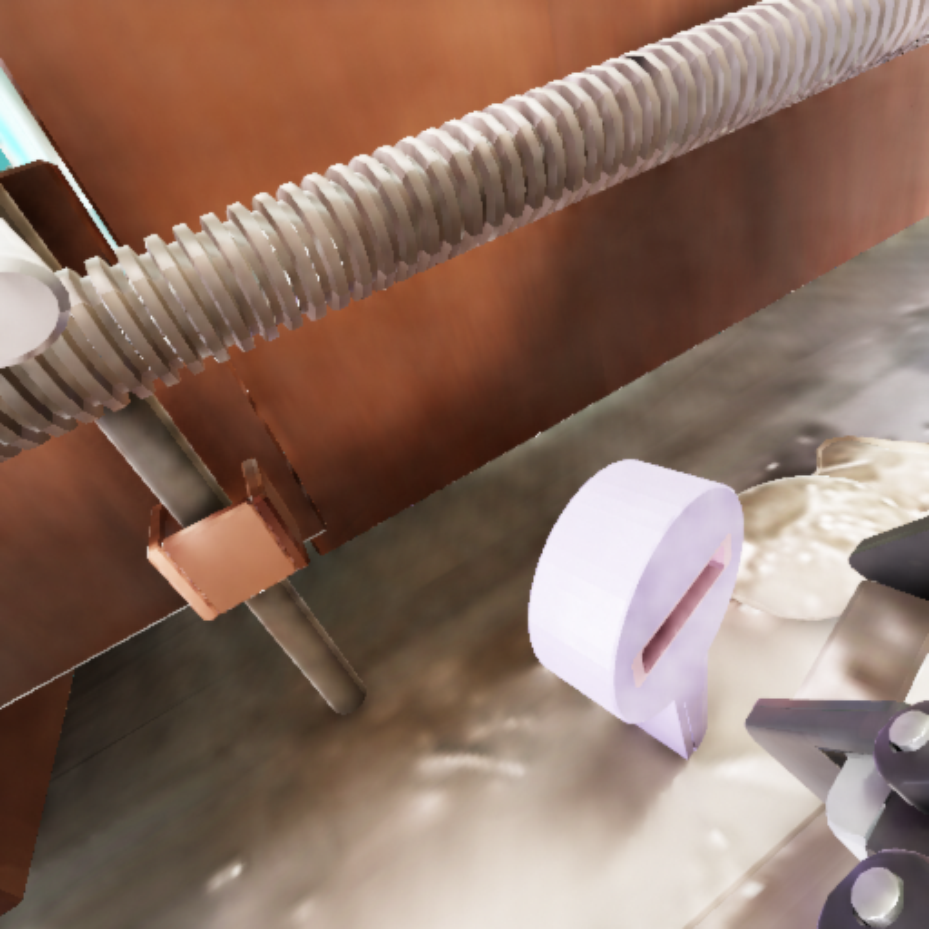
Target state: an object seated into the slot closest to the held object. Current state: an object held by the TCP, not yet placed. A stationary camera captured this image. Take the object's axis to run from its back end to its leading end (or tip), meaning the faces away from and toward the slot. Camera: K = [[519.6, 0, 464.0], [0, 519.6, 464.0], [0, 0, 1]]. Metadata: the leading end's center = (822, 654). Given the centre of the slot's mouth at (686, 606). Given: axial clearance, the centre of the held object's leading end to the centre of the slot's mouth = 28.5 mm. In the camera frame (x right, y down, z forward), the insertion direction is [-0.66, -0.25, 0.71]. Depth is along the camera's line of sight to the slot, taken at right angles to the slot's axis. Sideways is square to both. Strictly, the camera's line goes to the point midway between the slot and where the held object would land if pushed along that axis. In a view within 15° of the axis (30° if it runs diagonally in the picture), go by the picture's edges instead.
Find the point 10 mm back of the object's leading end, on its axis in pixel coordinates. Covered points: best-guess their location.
(881, 683)

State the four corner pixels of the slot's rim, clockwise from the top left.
(724, 541), (724, 567), (645, 676), (640, 652)

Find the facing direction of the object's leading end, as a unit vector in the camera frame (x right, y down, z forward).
[-0.63, -0.29, 0.72]

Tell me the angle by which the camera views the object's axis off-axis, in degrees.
82

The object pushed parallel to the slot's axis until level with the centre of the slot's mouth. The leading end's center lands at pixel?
(687, 594)

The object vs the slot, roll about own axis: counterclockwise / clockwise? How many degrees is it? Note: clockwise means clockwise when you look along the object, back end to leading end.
9° counterclockwise

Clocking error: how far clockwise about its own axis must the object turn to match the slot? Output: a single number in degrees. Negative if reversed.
9

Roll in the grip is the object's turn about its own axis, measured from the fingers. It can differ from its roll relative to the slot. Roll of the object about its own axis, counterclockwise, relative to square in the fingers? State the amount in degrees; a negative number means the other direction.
1

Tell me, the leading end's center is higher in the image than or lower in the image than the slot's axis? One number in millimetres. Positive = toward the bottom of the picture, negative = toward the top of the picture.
-2.8

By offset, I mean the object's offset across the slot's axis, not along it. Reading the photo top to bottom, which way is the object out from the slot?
Toward the top

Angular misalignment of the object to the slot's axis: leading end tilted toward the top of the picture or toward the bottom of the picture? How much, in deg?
2° up

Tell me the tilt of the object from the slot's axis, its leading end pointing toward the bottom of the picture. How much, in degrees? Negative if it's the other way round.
-2

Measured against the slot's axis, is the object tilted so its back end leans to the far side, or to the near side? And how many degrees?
1° to the near side

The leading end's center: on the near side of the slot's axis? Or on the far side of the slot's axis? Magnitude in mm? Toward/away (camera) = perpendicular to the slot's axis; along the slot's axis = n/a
2.4 mm to the near side
